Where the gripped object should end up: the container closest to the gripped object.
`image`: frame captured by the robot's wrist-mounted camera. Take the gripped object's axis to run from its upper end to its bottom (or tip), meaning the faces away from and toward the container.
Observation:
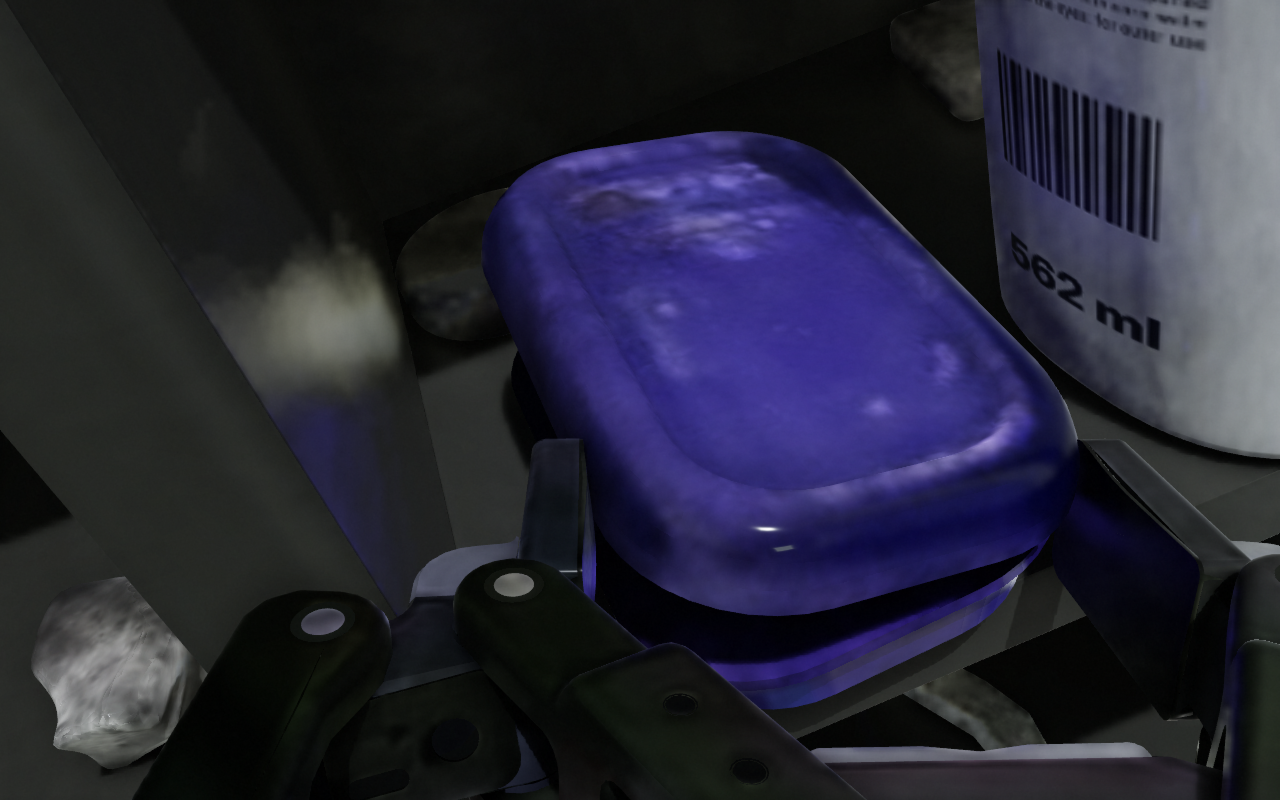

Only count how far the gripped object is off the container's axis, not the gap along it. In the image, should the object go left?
Yes

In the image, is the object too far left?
No

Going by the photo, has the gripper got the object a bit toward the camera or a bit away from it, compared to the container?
A bit toward the camera, 4 mm.

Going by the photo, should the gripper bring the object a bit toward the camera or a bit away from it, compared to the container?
A bit away from the camera, 4 mm.

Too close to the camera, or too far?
Too close.

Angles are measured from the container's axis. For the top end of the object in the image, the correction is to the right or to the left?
left
